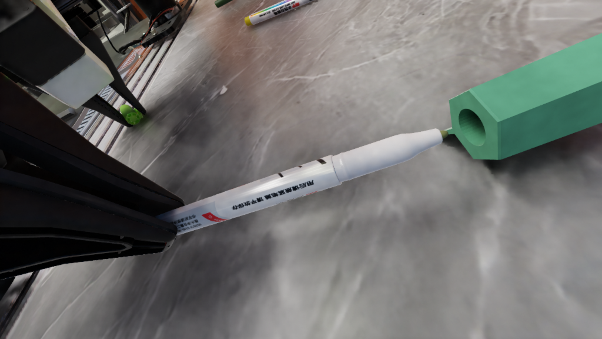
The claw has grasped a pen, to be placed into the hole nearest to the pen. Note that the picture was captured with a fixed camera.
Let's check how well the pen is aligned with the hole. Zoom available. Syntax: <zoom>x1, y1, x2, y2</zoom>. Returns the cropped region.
<zoom>360, 50, 560, 250</zoom>
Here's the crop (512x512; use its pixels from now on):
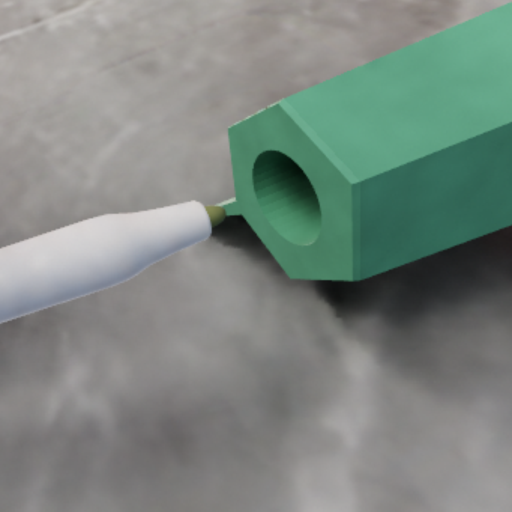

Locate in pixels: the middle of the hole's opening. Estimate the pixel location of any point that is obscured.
(284, 198)

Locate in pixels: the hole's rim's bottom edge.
(307, 245)

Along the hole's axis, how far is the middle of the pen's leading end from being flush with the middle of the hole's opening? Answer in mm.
7 mm

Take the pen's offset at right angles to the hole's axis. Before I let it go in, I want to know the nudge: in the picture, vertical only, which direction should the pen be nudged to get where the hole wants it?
Down

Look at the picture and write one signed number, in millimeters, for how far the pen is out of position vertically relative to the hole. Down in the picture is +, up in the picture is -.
-1 mm

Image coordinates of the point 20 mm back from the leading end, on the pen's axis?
(40, 272)

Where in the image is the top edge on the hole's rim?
(262, 151)

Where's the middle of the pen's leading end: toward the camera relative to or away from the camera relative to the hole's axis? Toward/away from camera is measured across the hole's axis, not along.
toward

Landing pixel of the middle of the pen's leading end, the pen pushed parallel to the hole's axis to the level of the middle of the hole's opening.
(292, 184)

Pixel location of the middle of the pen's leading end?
(225, 211)

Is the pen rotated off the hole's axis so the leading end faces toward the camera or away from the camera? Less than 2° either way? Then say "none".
toward

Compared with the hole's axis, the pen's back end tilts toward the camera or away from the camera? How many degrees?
away, 6°
